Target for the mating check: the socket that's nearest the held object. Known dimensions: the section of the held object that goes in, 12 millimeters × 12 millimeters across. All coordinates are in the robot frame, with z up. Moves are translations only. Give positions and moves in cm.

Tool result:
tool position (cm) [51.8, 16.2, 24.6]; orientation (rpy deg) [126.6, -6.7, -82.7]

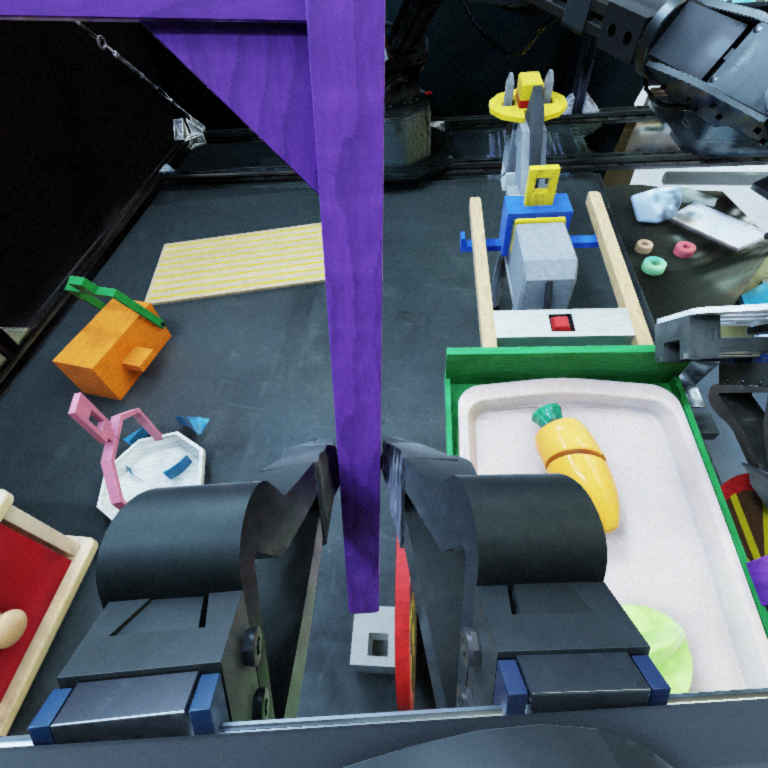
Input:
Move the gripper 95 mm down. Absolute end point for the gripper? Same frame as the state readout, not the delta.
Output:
[51.8, 16.2, 15.1]
